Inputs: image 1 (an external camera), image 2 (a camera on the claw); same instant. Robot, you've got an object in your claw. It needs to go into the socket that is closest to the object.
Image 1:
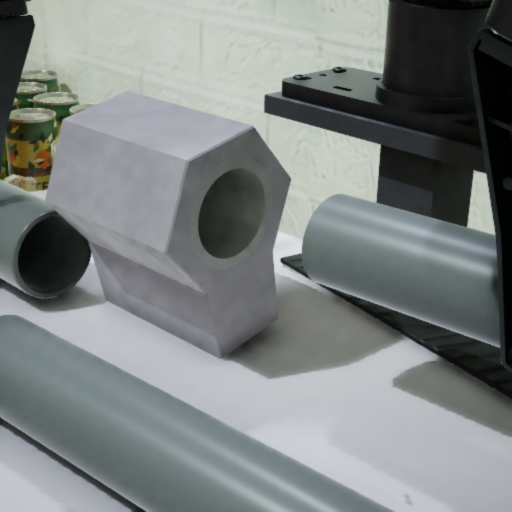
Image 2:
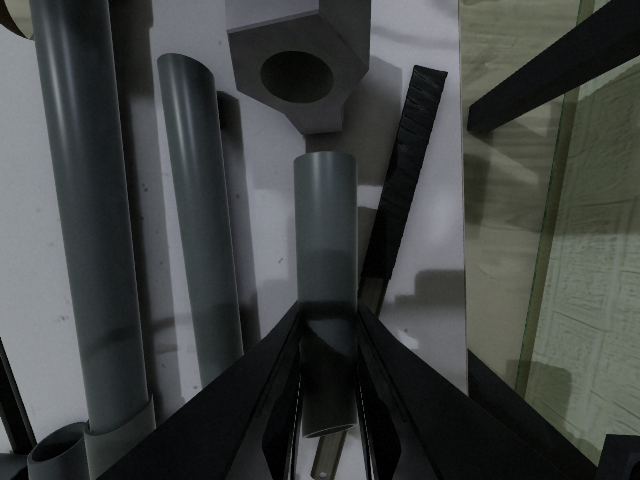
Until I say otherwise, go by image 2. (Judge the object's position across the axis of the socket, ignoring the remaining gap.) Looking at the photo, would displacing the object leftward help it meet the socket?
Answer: Yes
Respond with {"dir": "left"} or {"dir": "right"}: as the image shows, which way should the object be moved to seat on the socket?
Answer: {"dir": "left"}
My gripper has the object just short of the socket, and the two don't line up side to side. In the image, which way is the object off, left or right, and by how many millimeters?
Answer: Right, 10.8 mm
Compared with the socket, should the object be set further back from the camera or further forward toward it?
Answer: Further forward
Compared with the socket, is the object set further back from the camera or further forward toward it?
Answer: Further back
